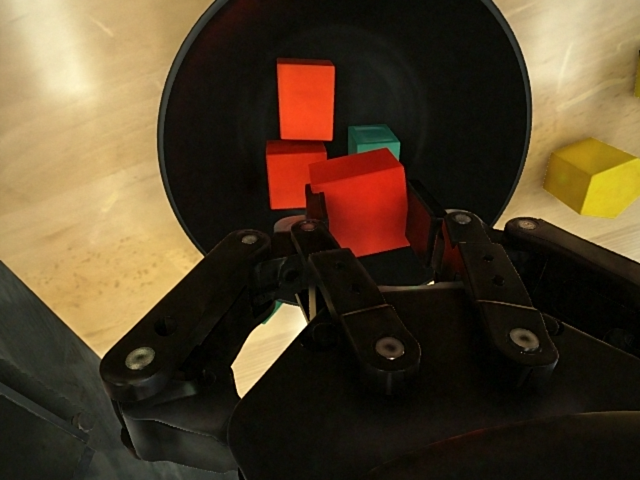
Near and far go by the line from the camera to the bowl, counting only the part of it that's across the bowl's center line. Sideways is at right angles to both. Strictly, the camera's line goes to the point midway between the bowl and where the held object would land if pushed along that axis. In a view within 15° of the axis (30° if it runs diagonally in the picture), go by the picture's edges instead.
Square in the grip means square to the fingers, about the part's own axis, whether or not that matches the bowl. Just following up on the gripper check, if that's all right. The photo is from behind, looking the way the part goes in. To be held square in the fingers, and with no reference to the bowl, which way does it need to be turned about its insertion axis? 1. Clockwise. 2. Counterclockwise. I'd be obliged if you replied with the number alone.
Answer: 1
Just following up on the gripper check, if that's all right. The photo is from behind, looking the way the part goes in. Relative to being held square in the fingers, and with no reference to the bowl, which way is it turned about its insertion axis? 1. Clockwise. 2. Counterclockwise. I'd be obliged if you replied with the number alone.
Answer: 2
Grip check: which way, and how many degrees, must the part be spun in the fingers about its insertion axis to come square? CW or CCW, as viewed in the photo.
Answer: CW 12°
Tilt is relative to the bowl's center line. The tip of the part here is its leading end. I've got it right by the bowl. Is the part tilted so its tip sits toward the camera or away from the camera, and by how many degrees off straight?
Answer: Tip away from the camera, 4°
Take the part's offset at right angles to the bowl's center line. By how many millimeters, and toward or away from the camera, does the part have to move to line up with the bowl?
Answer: 9 mm toward the camera.
